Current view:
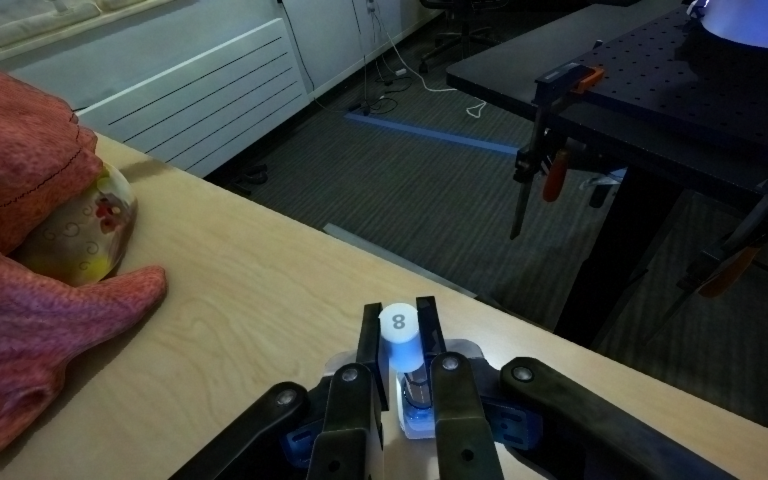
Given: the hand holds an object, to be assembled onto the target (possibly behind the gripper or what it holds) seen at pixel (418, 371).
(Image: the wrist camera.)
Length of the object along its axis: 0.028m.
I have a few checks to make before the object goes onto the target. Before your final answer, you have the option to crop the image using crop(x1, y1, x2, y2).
crop(350, 310, 460, 420)
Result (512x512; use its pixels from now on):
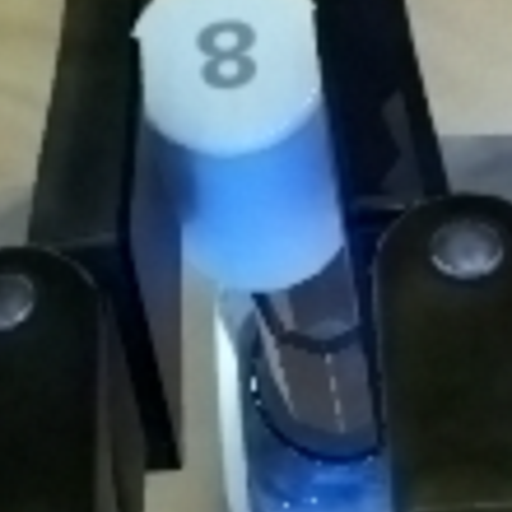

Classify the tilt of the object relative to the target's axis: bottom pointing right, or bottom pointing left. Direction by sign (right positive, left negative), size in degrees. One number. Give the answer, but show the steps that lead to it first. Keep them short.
Bottom at [260, 197]
20 mm back along its center line: [238, 97]
If it were straight, that would be at [237, 98]
The difference has a component of 0.9 px right
At about 11.78 px/mm, that's 0.9 / 11.78 = 0.1 mm
Its rear end leans asin(0.1 / 20) = 0° that way
Answer: 0

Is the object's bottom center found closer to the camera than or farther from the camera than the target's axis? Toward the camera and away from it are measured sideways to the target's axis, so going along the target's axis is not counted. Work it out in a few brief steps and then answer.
Bottom at [260, 197], target at [319, 284]
Gap along the axis ≈ 11.6 mm
Pushed straight on, it lands at [272, 246]
Its miss has a component of 47.3 px farther from the camera
Scale that way ≈ 10.11 px/mm
Offset = 47.3 / 10.11 = 4.7 mm
Answer: farther

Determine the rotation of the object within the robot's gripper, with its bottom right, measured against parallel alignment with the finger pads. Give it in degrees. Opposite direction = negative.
0

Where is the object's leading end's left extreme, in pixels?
[168, 216]

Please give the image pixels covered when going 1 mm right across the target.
10.2

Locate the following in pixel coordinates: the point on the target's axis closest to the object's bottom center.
[310, 237]
